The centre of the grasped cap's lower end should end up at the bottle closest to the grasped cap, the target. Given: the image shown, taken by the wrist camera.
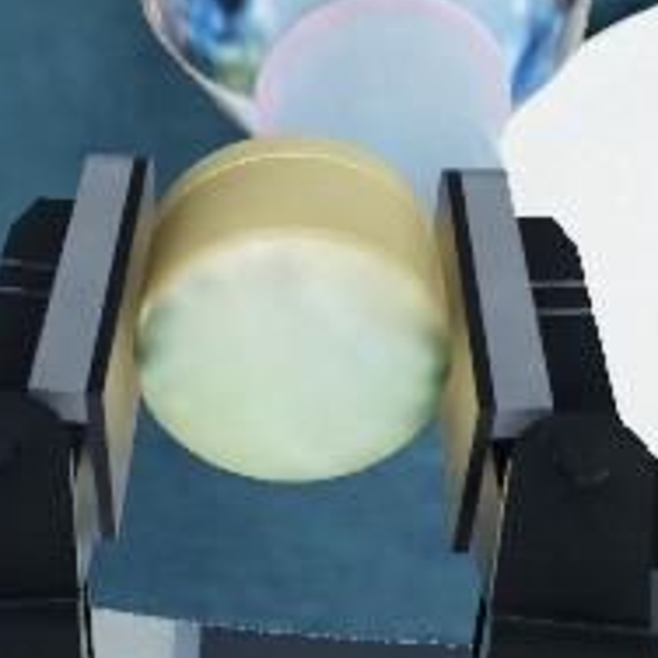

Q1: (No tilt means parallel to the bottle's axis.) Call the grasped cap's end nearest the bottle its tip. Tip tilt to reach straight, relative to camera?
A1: 7° toward the camera.

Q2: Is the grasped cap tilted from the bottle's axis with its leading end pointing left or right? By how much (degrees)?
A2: 1 deg left

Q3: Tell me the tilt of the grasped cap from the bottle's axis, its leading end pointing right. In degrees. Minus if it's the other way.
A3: -1

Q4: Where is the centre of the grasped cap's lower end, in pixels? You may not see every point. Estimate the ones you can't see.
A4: [292, 259]

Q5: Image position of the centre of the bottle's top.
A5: [393, 191]

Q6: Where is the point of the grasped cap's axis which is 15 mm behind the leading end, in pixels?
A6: [291, 334]

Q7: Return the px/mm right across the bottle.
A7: 8.4

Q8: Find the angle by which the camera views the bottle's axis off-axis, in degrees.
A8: 35

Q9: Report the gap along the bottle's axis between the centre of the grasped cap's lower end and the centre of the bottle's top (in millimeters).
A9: 13.2

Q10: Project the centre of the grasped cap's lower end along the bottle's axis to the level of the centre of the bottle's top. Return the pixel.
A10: [293, 192]
